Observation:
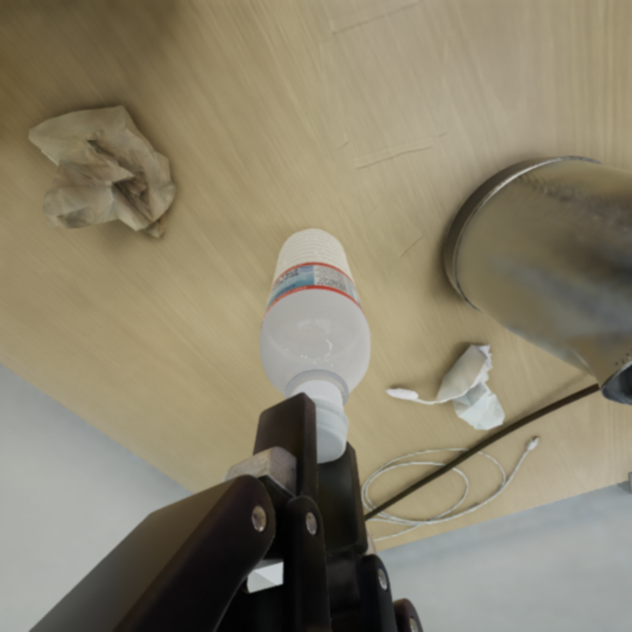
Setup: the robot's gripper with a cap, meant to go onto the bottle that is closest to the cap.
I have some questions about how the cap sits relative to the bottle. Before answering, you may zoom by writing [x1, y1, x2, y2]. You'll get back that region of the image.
[240, 350, 360, 470]
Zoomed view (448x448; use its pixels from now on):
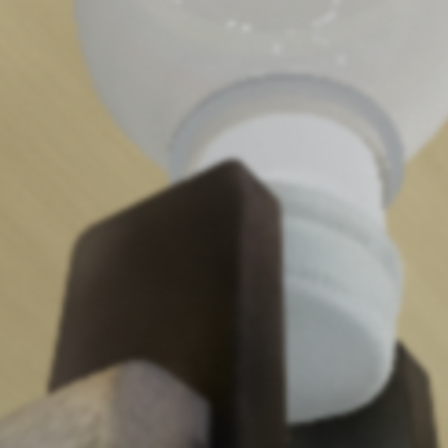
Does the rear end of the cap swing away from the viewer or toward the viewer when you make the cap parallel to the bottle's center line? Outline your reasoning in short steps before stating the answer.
Leading end at (276, 262)
10 mm back along its center line: (263, 344)
If it were straight, that would be at (278, 340)
The difference has a component of 4.4 px away from the viewer
At about 6.19 px/mm, that's 4.4 / 6.19 = 0.7 mm
Its rear end leans asin(0.7 / 10) = 4° that way, so its leading end points toward the viewer
Final answer: Toward
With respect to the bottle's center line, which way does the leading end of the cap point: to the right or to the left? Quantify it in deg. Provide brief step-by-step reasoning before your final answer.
Leading end at (276, 262)
10 mm back along its center line: (263, 344)
If it were straight, that would be at (278, 340)
The difference has a component of 14.7 px to the left
At about 9.59 px/mm, that's 14.7 / 9.59 = 1.5 mm
Its rear end leans asin(1.5 / 10) = 9° that way, so its leading end points to the right
Final answer: Right, 9°
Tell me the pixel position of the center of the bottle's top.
(289, 240)
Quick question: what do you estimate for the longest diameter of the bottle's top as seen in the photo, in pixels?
194 px
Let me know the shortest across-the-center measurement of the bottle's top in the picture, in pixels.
134 px
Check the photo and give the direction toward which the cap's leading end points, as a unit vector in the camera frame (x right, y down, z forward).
[0.13, -0.57, 0.81]
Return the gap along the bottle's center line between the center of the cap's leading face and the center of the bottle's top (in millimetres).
3.2 mm
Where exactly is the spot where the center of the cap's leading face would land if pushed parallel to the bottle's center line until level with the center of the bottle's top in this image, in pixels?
(276, 240)
